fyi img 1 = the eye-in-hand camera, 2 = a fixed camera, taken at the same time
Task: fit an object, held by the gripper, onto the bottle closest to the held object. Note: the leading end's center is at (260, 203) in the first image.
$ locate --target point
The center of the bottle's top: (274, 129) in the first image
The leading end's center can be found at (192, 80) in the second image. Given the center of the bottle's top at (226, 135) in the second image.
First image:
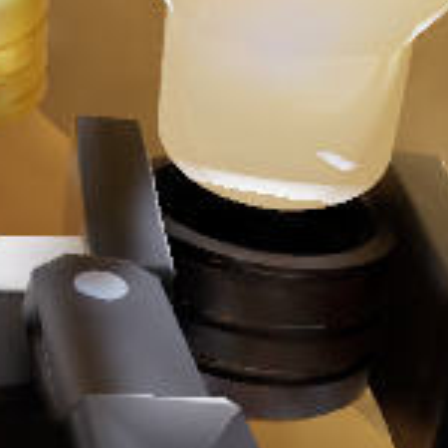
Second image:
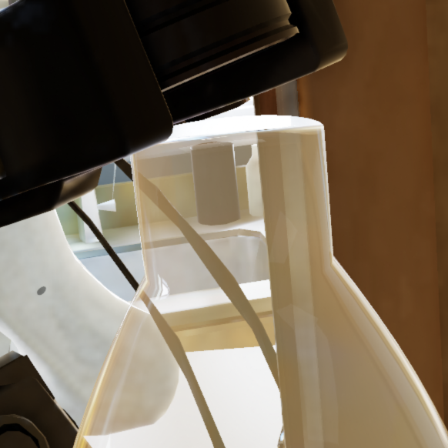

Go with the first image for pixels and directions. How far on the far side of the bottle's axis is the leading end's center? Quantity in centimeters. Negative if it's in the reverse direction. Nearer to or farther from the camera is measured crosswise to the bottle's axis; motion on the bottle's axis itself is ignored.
-0.4

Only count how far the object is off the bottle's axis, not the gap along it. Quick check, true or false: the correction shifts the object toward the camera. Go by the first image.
False

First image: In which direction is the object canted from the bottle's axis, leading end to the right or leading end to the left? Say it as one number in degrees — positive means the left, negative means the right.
-2

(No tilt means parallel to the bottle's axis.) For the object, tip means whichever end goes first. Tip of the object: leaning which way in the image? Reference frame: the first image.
Right

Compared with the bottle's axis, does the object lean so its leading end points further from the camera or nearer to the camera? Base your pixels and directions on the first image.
Further

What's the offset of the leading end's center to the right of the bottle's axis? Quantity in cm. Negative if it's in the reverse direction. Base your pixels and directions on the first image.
0.0

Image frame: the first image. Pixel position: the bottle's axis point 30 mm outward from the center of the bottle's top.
(248, 323)

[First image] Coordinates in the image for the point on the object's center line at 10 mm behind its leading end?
(246, 286)

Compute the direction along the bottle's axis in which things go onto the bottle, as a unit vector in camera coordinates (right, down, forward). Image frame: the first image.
[0.01, -0.83, -0.55]

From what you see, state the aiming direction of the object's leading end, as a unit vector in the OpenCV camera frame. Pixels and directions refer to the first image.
[0.12, -0.96, -0.26]

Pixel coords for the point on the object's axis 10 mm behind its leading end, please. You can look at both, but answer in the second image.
(161, 7)

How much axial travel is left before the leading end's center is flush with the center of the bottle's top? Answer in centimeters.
0.7 cm

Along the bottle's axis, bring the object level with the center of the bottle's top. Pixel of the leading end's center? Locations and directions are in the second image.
(198, 135)

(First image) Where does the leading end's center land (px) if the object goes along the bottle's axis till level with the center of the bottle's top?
(267, 153)

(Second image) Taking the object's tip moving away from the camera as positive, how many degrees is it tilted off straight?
-9°
